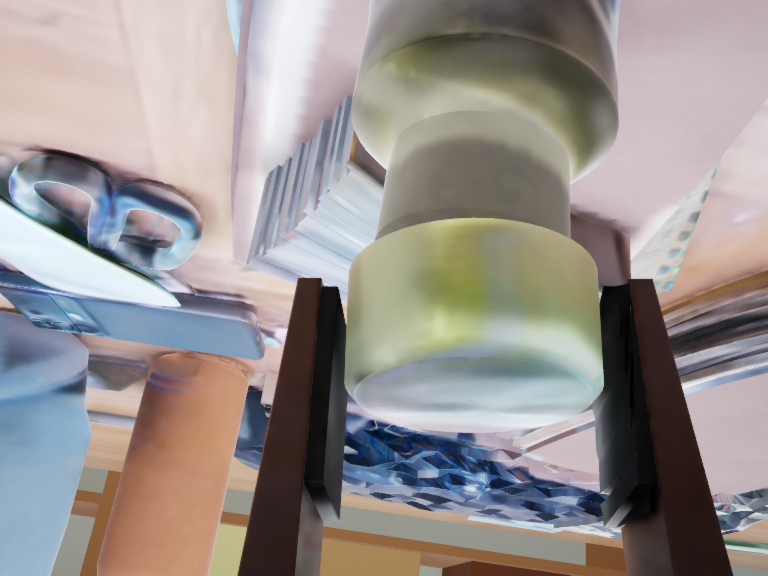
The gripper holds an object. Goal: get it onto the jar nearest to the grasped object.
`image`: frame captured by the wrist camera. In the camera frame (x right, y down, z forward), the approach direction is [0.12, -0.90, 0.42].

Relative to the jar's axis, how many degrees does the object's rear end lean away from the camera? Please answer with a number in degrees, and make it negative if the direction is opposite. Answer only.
-0.8
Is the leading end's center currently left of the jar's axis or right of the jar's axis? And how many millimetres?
Right, 1 mm
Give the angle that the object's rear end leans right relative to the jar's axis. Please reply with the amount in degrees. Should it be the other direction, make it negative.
5.2
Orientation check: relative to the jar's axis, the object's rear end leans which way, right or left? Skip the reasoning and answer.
Right
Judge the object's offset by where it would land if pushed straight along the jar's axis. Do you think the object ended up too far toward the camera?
Yes
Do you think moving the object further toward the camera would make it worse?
Yes
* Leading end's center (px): (471,284)
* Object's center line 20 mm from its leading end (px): (473,384)
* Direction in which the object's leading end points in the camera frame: [0.03, -0.90, 0.44]
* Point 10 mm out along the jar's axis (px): (466,304)
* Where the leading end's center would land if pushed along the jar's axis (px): (473,252)
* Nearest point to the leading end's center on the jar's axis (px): (467,290)
